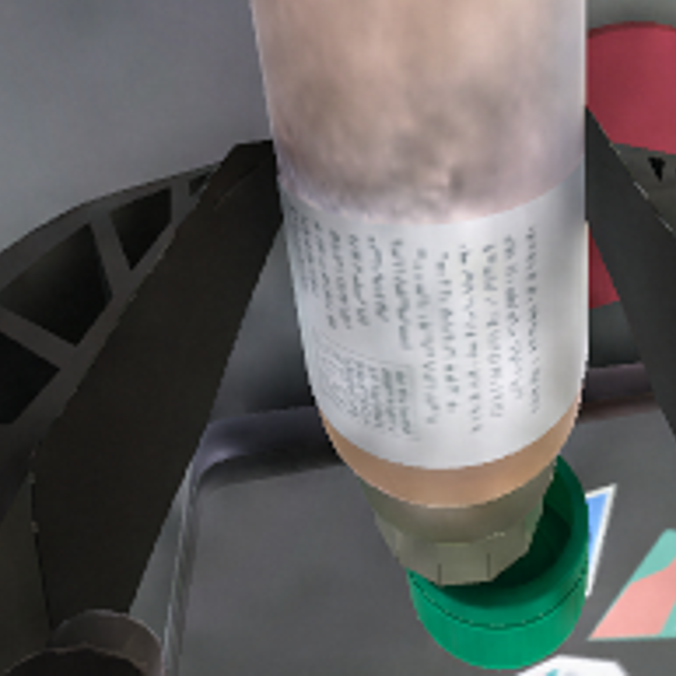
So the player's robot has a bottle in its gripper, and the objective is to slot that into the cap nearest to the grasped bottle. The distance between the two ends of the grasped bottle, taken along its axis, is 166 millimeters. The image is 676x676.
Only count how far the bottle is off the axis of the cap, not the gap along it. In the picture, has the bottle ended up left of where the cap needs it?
Yes
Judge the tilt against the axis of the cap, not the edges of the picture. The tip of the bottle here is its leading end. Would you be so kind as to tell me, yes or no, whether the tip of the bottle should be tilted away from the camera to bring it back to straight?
No
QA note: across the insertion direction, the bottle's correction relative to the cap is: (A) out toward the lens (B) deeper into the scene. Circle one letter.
B
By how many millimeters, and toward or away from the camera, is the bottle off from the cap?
3 mm toward the camera.
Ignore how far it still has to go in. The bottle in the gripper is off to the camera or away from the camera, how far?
To the camera, 3 mm.
